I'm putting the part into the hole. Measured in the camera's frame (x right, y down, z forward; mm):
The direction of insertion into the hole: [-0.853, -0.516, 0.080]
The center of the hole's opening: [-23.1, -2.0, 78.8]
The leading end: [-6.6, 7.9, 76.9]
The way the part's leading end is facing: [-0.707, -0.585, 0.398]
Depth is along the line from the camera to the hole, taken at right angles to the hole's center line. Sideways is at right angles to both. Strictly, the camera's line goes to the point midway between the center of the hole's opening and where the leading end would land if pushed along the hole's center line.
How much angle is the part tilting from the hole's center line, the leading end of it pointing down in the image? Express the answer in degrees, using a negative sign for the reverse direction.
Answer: -10
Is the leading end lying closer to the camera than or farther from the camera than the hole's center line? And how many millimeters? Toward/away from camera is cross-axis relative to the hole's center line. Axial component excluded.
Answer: closer, 0.5 mm
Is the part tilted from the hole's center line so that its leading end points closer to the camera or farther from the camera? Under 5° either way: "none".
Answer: farther
